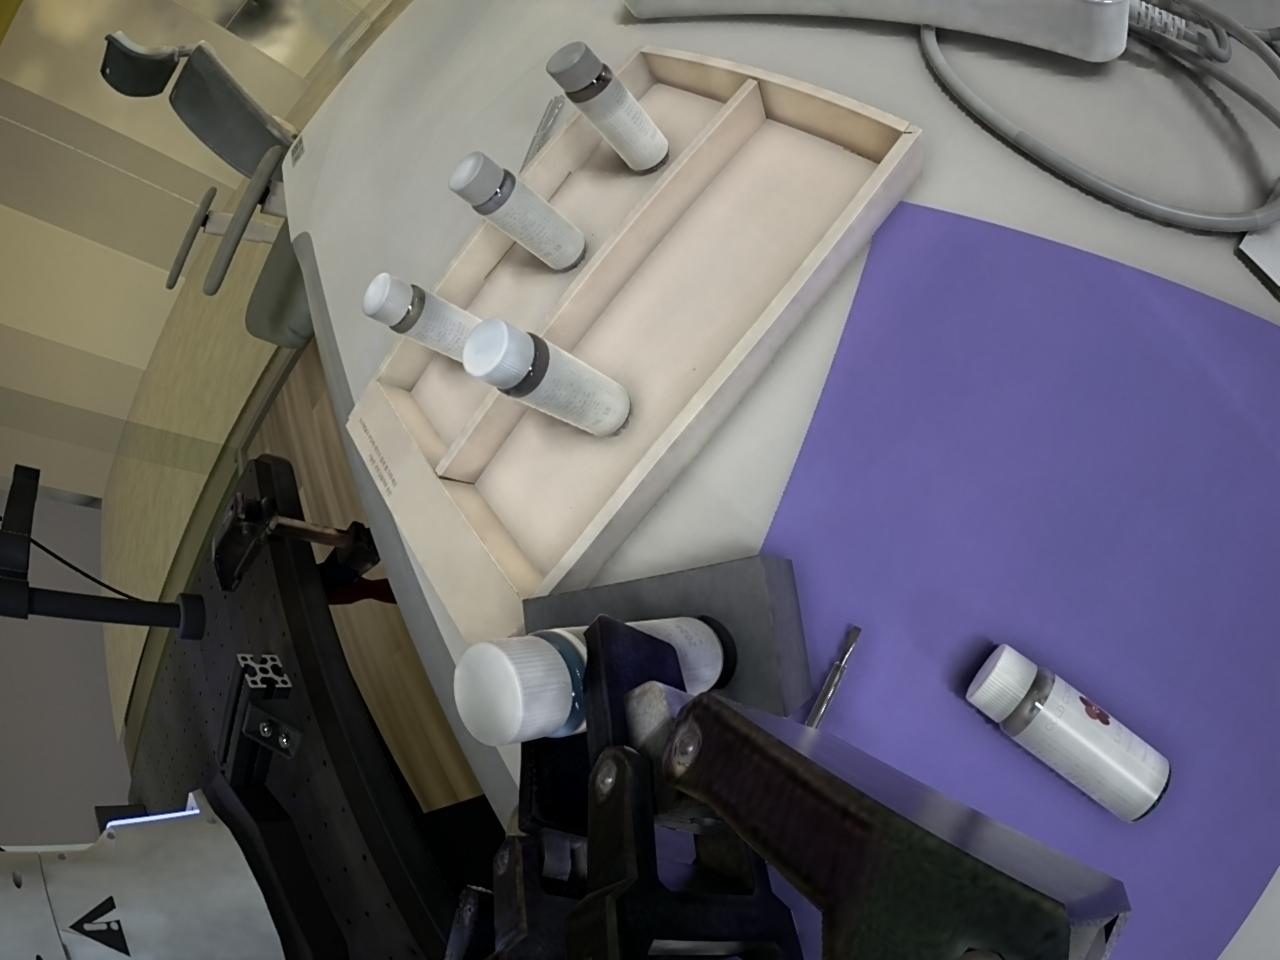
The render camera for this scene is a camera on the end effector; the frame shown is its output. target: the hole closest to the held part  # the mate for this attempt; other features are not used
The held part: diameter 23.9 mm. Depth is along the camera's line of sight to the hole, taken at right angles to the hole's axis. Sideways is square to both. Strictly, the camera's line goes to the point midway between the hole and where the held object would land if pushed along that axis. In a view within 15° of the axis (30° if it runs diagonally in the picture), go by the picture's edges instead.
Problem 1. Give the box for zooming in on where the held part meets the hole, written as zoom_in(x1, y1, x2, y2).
zoom_in(430, 440, 840, 850)
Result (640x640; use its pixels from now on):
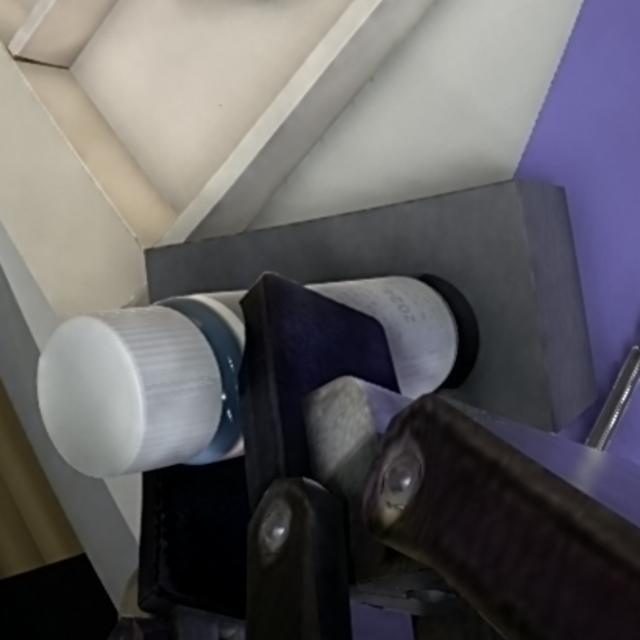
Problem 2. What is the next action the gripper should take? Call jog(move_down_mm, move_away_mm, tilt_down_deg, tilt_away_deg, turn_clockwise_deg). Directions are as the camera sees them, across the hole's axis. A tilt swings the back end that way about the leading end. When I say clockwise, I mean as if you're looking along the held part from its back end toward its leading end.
jog(0.5, 0.0, 1, -6, 0)
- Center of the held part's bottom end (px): (406, 337)
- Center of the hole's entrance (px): (417, 337)
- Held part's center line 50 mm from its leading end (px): (233, 372)
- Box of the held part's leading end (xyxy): [355, 277, 461, 396]
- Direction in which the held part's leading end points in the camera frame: [0.57, 0.15, 0.80]
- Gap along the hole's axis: 4.9 mm
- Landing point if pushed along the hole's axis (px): (416, 334)
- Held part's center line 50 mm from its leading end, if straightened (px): (262, 370)
